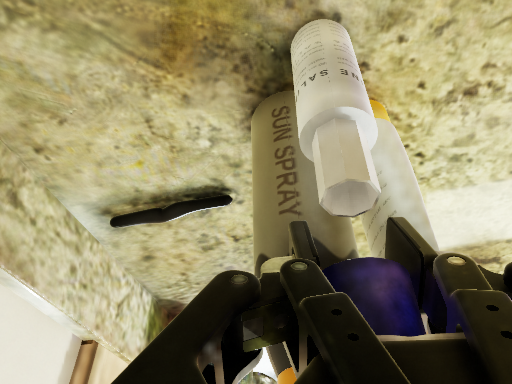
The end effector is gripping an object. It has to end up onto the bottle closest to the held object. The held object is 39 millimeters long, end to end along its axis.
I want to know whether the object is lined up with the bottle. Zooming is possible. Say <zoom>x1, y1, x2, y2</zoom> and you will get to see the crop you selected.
<zoom>260, 60, 510, 310</zoom>
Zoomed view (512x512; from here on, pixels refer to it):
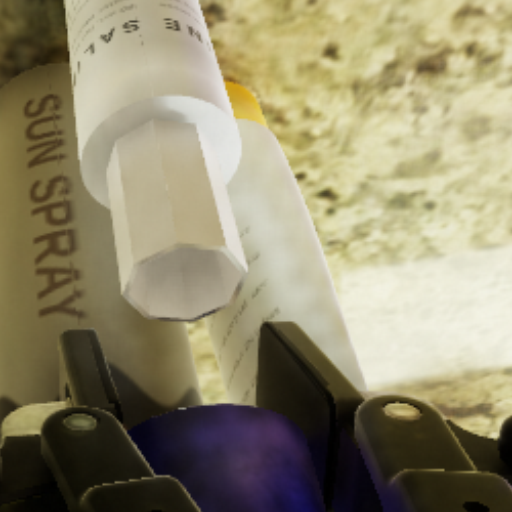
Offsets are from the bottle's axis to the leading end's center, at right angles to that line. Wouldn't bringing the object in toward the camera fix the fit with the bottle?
Yes
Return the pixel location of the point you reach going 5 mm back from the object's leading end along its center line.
[208, 483]
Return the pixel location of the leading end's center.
[203, 457]
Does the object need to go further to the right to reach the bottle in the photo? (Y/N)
Y
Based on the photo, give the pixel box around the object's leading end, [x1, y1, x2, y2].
[104, 402, 305, 504]
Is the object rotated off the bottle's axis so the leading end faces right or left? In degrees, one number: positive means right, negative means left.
-1
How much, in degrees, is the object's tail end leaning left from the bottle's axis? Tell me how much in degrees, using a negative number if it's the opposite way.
-1
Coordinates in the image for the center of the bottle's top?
[184, 285]
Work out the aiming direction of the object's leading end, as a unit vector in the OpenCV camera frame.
[-0.01, -0.73, 0.68]
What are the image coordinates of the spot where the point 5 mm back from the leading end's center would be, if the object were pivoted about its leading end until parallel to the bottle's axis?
[208, 483]
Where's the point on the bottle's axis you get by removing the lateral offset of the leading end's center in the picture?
[211, 418]
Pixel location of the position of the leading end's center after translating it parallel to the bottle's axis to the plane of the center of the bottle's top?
[179, 327]
